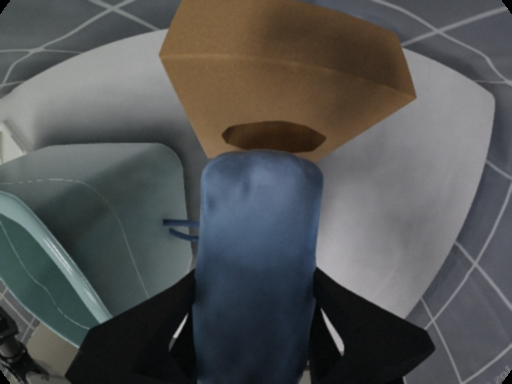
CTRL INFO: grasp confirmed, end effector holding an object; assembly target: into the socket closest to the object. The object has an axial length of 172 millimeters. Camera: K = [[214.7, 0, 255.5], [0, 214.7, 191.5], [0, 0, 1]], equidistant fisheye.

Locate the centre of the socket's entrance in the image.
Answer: (273, 140)

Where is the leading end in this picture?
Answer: (262, 158)

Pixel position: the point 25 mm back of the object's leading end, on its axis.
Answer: (260, 212)

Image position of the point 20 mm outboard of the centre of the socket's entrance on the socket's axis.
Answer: (272, 175)

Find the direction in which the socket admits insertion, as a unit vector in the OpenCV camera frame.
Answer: [0.06, -0.99, 0.09]

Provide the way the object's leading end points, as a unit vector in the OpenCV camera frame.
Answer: [0.05, -0.99, 0.11]

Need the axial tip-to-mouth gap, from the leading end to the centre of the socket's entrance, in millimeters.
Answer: 14.6 mm

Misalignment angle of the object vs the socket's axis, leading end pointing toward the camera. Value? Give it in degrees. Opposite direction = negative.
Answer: -1

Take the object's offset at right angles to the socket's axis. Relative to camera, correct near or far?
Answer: Far

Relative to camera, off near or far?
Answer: Near
